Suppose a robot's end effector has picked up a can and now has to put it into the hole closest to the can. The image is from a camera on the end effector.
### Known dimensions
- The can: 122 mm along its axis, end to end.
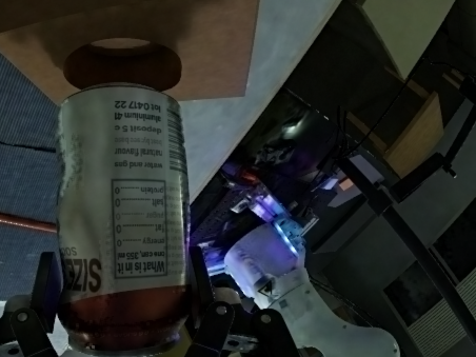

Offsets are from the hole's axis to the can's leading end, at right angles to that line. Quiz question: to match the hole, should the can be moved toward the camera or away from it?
Away from it
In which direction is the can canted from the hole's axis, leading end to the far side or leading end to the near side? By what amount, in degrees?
near side, 1.3°
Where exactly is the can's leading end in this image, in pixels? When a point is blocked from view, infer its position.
(122, 103)
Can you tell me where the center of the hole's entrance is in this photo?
(124, 72)
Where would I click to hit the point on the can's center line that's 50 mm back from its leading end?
(123, 196)
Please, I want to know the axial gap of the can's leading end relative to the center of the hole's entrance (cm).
2.34 cm
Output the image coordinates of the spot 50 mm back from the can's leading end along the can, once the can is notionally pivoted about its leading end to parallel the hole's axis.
(123, 196)
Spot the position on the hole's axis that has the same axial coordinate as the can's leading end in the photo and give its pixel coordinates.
(125, 108)
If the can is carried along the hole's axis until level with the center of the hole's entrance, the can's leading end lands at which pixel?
(122, 66)
